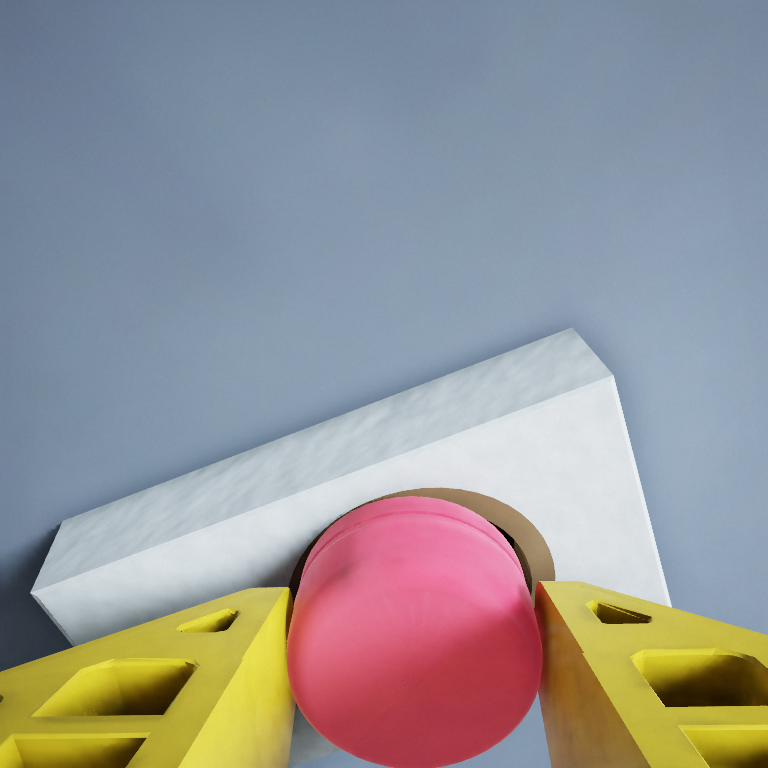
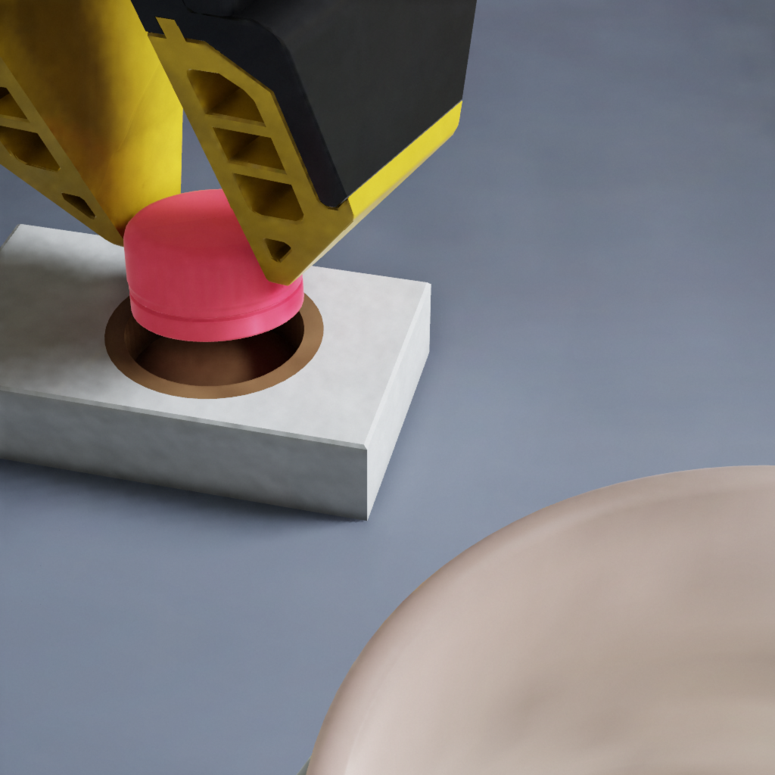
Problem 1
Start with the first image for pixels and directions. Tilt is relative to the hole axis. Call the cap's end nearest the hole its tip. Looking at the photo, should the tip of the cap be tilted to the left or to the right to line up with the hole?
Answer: To the left.
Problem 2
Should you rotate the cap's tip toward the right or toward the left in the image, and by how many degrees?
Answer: Toward the left, 5.9°
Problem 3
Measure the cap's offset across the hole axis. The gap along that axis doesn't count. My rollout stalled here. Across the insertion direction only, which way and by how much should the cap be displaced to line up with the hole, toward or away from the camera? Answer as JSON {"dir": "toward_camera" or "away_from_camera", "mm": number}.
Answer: {"dir": "away_from_camera", "mm": 4.1}
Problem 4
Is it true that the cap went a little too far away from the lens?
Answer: No
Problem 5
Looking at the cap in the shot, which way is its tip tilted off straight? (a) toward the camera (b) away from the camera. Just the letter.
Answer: b
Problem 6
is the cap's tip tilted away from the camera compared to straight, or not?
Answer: yes
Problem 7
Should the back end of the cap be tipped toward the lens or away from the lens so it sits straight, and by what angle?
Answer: Away from the lens, 8.2°
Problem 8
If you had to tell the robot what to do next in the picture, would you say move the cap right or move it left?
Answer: I'd say move it right.
